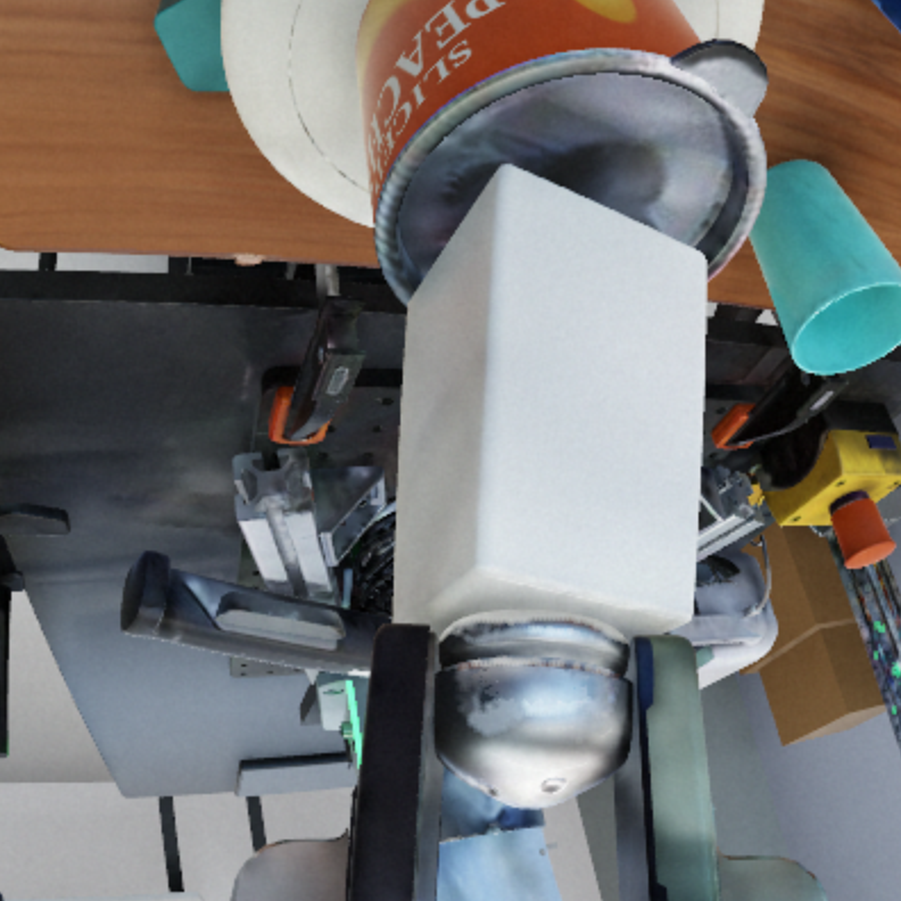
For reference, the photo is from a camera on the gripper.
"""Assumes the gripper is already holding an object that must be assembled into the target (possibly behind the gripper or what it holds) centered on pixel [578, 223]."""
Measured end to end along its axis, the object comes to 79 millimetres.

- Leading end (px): (551, 275)
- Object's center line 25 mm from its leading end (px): (545, 406)
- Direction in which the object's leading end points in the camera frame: [0.02, -0.86, 0.51]
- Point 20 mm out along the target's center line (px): (610, 317)
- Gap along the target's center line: 7.2 mm
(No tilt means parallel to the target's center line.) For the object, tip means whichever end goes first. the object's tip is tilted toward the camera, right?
no
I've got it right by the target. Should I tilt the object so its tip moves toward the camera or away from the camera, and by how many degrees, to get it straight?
Tip toward the camera, 5°
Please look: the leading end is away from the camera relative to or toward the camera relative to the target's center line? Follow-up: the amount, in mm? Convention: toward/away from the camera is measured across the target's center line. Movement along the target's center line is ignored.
2.0 mm away
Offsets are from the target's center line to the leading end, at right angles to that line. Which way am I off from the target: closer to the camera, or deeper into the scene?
Deeper into the scene.
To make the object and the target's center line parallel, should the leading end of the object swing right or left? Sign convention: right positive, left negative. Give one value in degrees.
-14
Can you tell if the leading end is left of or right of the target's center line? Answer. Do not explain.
Left
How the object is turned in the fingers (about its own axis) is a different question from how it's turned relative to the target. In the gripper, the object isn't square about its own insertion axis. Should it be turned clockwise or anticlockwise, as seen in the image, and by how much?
anticlockwise, 25°
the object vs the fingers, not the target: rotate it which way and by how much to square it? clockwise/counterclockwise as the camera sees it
counterclockwise, 25°
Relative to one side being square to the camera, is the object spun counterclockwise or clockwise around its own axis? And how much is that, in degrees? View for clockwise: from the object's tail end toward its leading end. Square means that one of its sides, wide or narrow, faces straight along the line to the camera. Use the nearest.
28° clockwise
